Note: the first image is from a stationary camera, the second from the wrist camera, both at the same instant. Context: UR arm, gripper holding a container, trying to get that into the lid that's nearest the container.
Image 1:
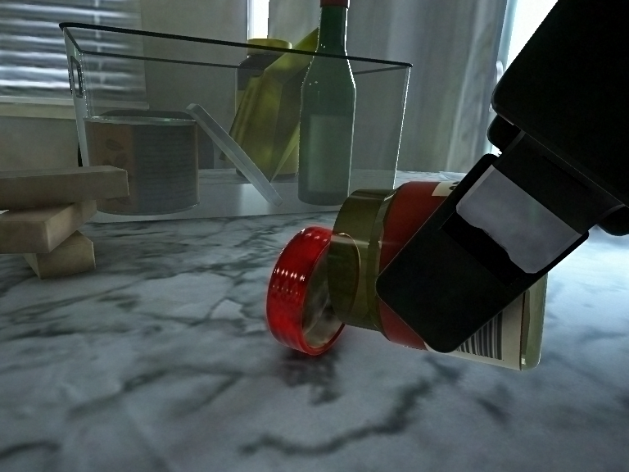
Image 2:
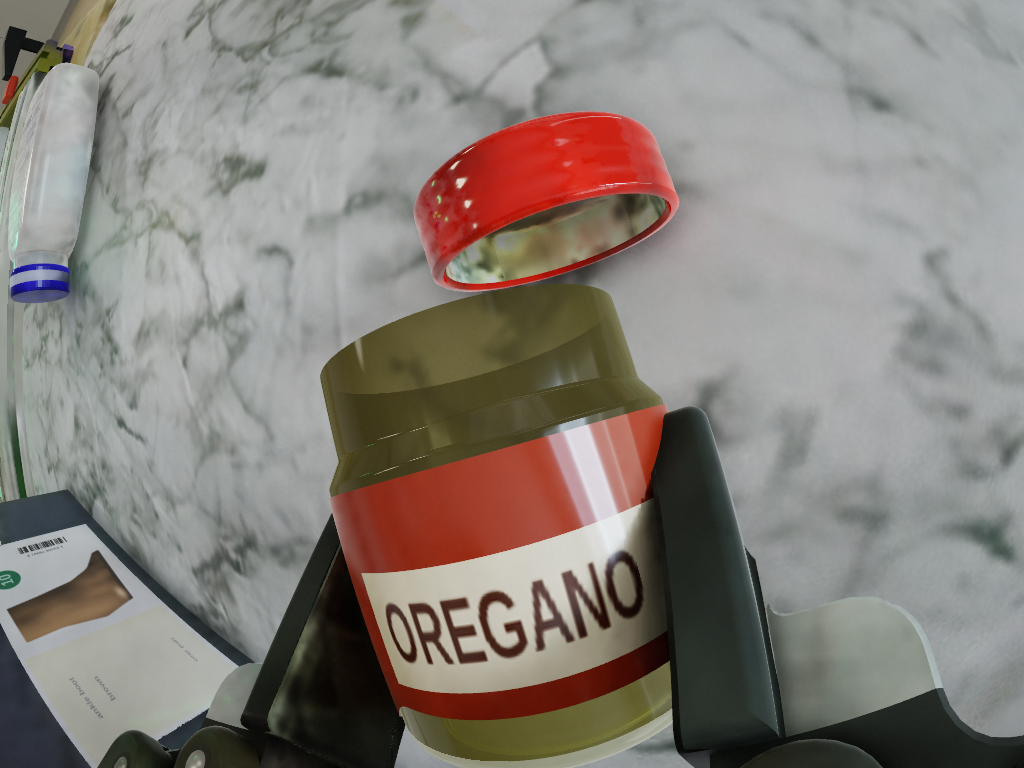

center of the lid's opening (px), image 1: (333, 294)
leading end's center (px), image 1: (359, 257)
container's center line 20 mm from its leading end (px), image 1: (427, 264)
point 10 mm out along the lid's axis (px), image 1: (358, 302)
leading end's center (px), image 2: (468, 348)
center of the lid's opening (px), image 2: (558, 246)
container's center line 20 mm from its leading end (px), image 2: (509, 493)
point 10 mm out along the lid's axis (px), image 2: (577, 301)
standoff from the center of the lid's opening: 14.2 mm
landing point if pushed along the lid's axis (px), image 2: (440, 251)
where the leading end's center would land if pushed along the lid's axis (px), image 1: (318, 247)
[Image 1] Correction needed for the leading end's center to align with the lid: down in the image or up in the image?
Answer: down
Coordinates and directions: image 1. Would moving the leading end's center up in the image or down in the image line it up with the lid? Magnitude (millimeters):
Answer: 13.8 mm down
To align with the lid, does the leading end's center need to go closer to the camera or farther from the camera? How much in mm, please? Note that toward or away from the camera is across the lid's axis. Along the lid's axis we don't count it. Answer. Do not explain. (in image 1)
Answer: 19.4 mm farther
